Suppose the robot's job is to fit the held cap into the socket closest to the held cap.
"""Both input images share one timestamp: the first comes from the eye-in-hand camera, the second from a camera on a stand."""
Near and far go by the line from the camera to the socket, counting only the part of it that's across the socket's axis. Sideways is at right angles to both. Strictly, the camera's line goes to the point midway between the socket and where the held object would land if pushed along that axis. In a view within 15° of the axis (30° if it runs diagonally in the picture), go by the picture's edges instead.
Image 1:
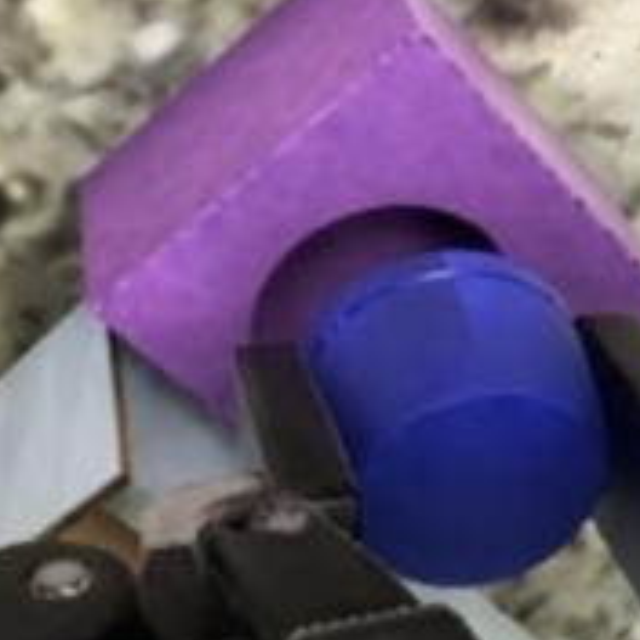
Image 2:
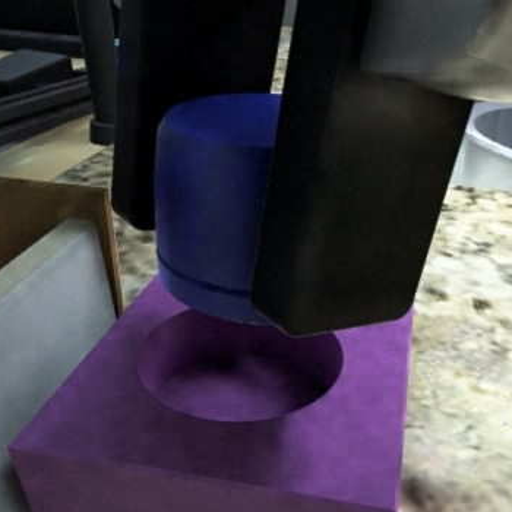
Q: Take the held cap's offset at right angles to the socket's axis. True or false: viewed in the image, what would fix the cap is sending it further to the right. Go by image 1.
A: False
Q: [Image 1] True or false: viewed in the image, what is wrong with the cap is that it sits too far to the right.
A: True
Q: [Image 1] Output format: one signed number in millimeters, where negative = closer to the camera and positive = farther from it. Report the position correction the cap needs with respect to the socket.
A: 3
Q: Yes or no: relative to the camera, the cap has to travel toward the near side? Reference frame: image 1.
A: No
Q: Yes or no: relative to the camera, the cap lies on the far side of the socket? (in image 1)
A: No
